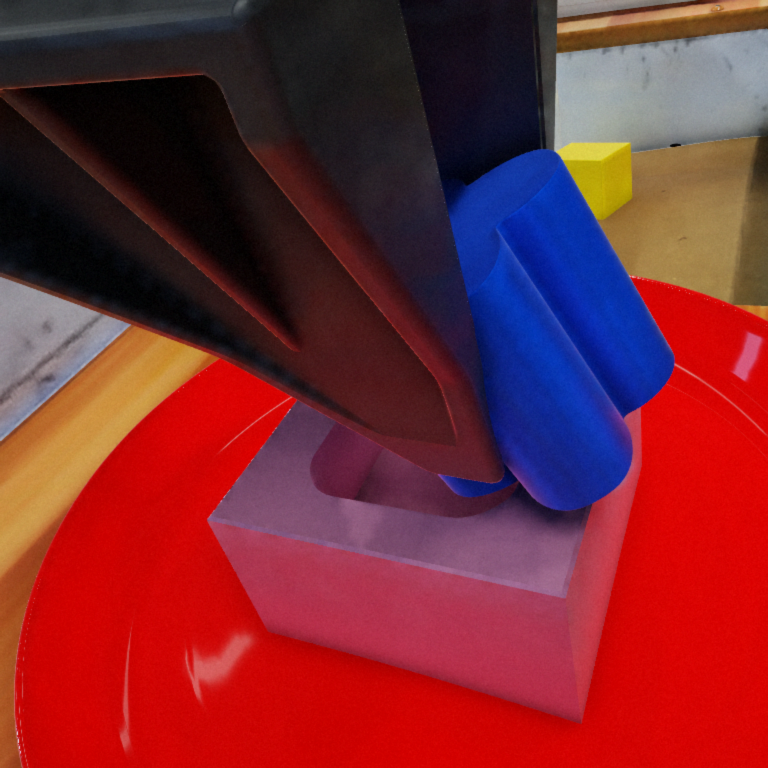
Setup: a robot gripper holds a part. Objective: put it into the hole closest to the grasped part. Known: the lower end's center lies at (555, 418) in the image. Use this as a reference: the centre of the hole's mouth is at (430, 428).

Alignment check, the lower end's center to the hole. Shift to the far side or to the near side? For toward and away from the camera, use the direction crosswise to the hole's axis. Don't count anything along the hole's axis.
far side
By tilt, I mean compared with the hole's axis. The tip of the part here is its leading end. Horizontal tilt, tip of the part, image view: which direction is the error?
Right
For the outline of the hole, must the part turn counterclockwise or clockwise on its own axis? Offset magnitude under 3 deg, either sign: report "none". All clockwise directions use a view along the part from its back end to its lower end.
counterclockwise
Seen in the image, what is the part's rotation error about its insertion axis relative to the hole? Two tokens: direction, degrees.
clockwise 13
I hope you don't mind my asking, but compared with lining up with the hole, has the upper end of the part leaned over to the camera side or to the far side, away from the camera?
Far side
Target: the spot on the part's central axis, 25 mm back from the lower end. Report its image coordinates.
(478, 313)
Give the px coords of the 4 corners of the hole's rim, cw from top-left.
(379, 357), (561, 371), (501, 527), (290, 488)
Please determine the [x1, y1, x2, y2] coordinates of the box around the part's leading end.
[432, 335, 689, 518]
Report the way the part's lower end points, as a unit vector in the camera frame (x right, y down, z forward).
[0.58, 0.66, 0.47]
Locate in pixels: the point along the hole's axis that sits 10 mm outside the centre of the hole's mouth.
(420, 388)
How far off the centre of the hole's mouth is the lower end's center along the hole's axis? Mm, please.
8.9 mm
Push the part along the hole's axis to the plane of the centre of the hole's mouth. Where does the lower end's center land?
(559, 456)
